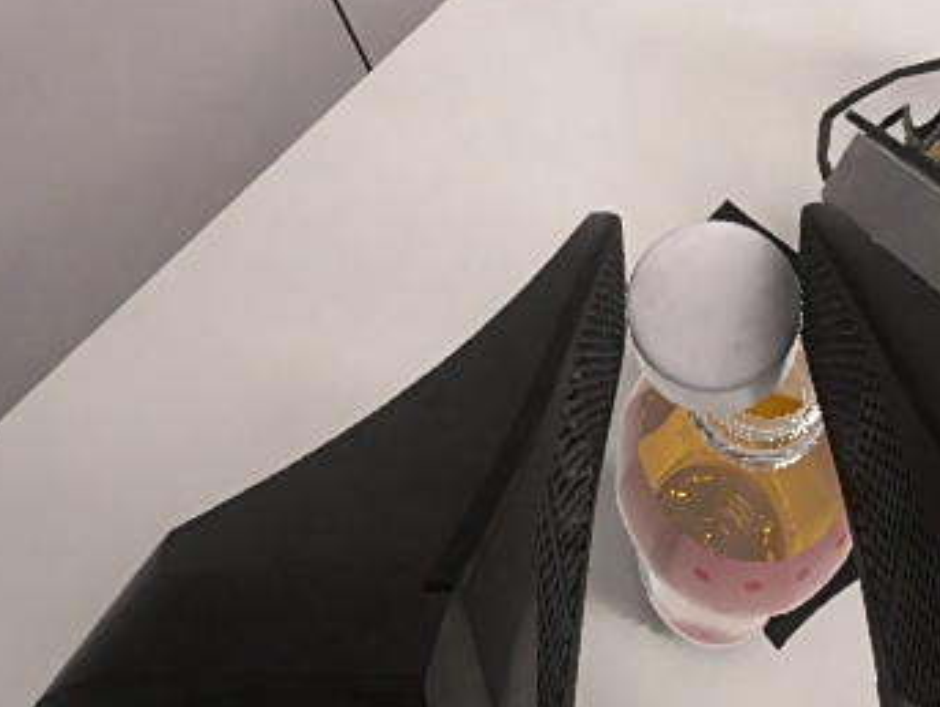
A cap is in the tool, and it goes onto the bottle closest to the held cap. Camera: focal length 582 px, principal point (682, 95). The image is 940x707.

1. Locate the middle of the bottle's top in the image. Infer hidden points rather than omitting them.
(761, 355)

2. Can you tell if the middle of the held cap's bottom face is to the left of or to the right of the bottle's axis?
left

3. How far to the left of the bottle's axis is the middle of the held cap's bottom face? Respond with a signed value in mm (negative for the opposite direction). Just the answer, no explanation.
9.4

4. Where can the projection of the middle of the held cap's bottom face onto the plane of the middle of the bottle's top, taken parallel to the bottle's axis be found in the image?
(713, 337)

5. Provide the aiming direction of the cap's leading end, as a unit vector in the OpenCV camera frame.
[0.07, 0.69, 0.72]

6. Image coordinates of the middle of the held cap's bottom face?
(714, 325)

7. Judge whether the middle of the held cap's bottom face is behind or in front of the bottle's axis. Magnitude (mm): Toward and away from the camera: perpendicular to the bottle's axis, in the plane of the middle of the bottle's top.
1.1 mm behind

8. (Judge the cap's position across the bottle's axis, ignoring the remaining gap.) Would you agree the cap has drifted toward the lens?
No

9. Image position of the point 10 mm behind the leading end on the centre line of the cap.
(713, 301)

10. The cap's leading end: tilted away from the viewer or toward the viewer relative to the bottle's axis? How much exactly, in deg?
2° away

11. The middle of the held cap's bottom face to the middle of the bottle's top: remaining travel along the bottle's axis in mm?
5.5 mm
